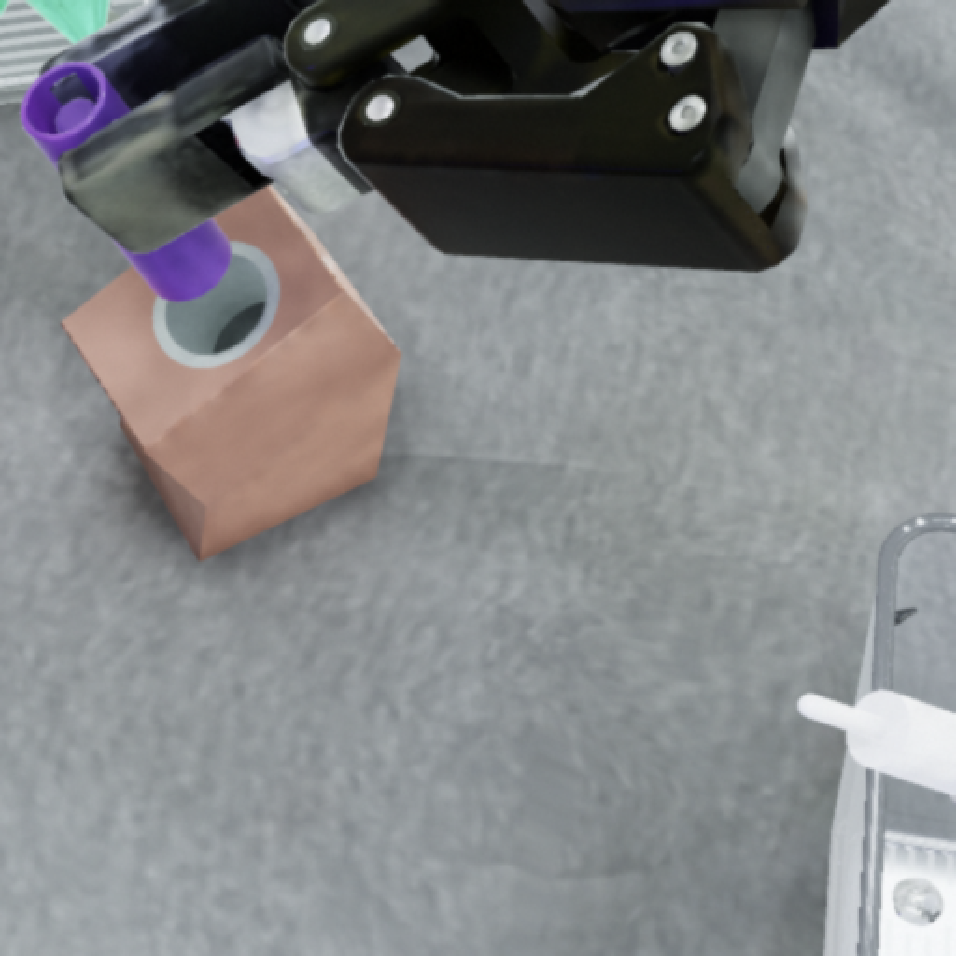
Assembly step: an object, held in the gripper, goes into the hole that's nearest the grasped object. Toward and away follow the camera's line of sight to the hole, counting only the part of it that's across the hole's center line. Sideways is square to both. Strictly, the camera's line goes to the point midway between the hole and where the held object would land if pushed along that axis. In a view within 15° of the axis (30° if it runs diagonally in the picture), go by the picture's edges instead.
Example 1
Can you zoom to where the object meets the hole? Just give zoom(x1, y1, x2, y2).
zoom(0, 60, 360, 420)
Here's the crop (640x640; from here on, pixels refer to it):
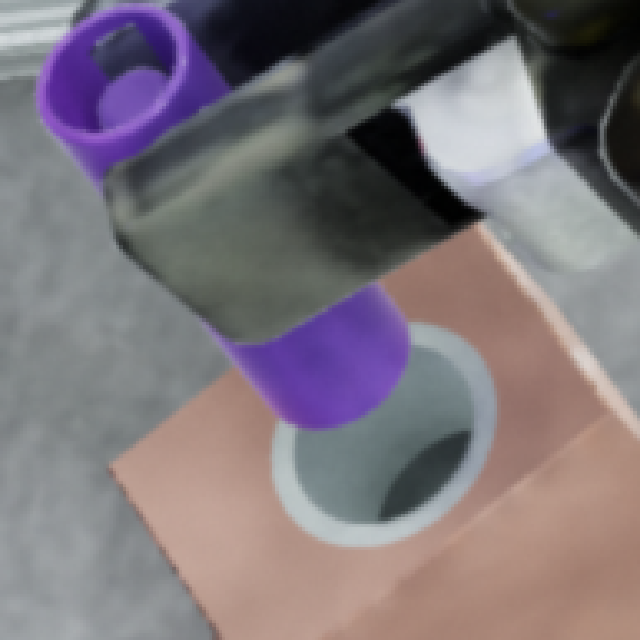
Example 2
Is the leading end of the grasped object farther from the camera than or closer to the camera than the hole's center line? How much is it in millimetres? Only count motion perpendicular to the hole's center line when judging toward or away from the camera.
farther, 1 mm
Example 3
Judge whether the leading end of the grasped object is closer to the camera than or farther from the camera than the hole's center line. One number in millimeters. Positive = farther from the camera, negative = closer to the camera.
1
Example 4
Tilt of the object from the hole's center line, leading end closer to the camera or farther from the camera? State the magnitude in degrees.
closer, 3°
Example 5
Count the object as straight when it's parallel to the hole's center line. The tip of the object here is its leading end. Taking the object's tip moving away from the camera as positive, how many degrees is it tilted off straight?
-3°
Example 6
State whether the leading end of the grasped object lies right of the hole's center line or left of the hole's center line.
right
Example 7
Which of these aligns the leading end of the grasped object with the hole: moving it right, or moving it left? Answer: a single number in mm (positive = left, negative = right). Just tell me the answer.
2
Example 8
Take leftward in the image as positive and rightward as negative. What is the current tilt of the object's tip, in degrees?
4°
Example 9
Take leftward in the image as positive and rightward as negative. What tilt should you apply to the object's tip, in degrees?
-4°
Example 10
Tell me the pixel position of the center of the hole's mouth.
(383, 433)
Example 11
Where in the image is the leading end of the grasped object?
(336, 362)
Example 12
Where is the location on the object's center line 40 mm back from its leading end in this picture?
(136, 104)
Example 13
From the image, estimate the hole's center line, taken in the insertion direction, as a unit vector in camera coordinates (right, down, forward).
[0.36, 0.39, 0.85]
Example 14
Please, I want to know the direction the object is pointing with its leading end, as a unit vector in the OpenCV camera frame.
[0.34, 0.47, 0.81]
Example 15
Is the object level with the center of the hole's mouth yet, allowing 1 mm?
no
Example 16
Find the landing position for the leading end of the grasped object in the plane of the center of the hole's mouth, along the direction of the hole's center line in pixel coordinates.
(388, 414)
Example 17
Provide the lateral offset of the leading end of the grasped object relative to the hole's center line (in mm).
2 mm
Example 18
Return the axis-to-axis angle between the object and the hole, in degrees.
5°
